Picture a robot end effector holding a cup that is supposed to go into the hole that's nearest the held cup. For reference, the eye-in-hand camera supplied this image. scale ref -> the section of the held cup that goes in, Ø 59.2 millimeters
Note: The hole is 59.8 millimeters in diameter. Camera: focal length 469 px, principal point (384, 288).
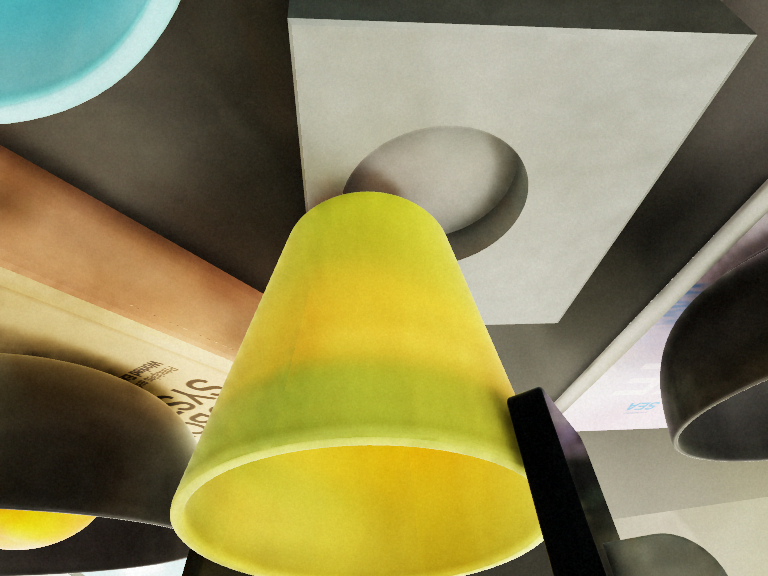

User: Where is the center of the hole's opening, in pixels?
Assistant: (433, 207)
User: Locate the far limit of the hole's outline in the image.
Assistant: (435, 265)
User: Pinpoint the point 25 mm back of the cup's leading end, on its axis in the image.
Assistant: (368, 314)
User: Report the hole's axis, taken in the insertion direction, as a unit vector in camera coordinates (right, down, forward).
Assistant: [-0.07, -0.81, 0.58]
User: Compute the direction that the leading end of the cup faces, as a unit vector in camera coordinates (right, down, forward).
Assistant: [-0.02, -0.69, 0.72]
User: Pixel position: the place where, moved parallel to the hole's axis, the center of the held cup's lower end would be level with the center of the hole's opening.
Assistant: (367, 247)
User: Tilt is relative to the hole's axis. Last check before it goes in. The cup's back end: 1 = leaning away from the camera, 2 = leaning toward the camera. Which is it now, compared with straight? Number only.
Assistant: 2
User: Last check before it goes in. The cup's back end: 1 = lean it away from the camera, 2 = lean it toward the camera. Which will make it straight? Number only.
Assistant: 1
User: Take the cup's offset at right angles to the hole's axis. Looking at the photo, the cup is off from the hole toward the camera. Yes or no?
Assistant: No
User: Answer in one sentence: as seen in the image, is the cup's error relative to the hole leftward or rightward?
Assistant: Its error is leftward.
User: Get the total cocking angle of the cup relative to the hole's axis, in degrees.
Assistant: 11
